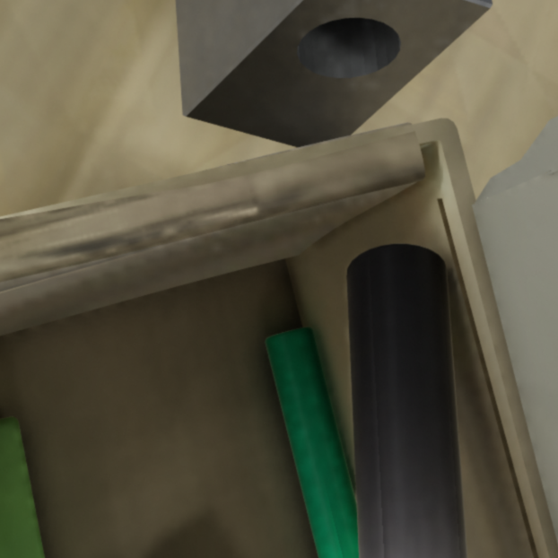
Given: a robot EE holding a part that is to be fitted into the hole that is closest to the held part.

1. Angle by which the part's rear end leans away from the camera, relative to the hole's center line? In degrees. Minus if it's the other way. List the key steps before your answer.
If it were straight, the part would be seen about 60° from end-on
It's seen about 59° from end-on
Its rear end leans 60 - 59 = 1° toward the camera, so its leading end points away from the camera
So: -1

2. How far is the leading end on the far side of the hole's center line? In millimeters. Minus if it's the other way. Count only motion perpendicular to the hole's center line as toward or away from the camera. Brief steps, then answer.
Leading end at [396, 267], hole at [349, 48]
Gap along the axis ≈ 39.3 mm
Pushed straight in, it lands at [371, 53]
Its miss has a component of 7.3 px away from the camera
Scale that way ≈ 3.61 px/mm
Offset = 7.3 / 3.61 = 2.0 mm
So: +2.0

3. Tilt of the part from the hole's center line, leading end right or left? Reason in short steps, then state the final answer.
Leading end at [396, 267]
30 mm back along its center line: [407, 449]
If it were straight, that would be at [417, 450]
The difference has a component of 10.8 px left
At about 7.04 px/mm, that's 10.8 / 7.04 = 1.5 mm
Its rear end leans asin(1.5 / 30) = 3° that way, so its leading end points right
So: right

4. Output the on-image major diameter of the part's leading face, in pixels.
100 px

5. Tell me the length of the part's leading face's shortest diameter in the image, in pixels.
52 px

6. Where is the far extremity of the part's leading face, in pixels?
[399, 293]

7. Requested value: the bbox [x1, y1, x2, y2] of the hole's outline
[297, 17, 401, 78]

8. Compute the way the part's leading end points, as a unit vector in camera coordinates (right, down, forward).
[-0.06, -0.80, 0.60]
